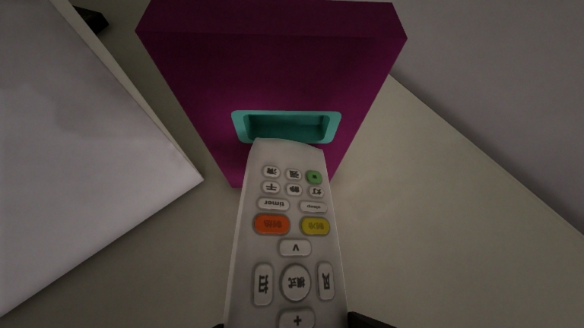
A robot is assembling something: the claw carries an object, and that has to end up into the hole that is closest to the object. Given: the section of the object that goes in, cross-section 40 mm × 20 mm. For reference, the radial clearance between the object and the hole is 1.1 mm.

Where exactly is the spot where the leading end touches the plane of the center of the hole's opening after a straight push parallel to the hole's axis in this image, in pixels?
(285, 141)
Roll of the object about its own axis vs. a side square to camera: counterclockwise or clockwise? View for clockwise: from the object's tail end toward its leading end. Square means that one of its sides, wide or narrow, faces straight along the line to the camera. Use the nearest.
Clockwise
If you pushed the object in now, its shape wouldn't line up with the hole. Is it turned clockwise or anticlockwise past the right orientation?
It's turned clockwise past it.
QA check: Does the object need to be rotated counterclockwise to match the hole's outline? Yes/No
Yes
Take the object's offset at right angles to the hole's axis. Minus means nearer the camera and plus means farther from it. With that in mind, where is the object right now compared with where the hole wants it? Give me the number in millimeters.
+12.2 mm
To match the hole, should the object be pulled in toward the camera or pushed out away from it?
Pulled in
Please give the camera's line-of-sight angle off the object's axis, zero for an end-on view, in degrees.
60.2
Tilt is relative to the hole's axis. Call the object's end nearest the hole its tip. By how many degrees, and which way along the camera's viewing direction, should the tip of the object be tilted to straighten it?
1.7° away from the camera
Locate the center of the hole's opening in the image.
(286, 128)
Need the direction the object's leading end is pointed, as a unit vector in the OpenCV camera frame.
[-0.02, -0.90, 0.43]
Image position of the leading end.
(285, 147)
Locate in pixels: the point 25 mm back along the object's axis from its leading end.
(286, 189)
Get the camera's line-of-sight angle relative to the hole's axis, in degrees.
53.5
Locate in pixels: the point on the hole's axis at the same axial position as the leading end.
(286, 134)
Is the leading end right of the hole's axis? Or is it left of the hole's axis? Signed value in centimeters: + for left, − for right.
0.05
